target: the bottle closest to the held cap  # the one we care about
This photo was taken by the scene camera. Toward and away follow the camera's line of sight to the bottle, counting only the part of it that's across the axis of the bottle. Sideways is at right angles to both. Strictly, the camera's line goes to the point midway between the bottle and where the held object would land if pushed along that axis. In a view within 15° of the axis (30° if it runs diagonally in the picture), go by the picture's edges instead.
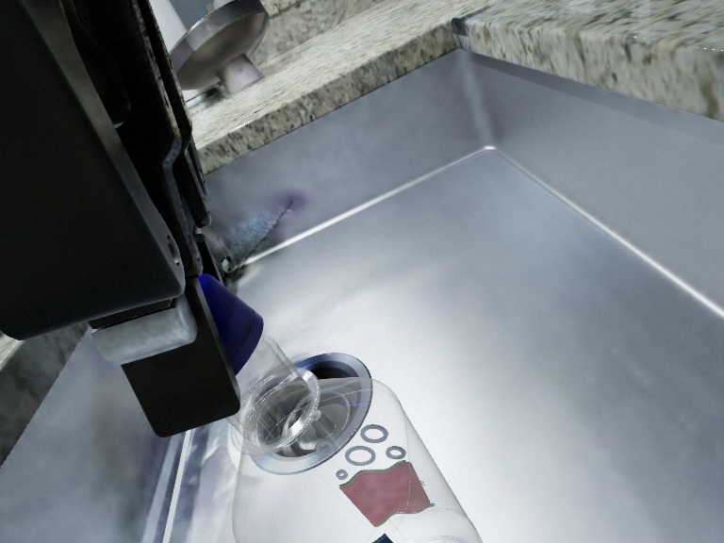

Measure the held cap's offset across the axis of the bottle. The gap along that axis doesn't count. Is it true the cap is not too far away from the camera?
No
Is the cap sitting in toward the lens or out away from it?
out
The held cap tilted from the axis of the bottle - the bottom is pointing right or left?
right
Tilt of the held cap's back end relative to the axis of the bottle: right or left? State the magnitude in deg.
left, 11°
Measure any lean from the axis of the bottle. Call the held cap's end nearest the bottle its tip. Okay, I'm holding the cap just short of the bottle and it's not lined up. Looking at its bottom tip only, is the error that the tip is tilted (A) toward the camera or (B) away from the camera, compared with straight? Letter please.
A
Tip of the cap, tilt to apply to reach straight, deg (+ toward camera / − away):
-10°
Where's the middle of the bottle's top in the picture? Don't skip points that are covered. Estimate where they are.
[239, 366]
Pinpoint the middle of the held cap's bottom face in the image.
[225, 357]
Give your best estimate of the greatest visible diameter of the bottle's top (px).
90 px
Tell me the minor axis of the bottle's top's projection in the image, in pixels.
45 px
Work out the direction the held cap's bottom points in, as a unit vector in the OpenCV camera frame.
[0.62, 0.65, 0.43]
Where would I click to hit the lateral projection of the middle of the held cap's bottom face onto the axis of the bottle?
[231, 356]
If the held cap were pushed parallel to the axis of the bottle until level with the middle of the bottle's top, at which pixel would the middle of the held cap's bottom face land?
[233, 366]
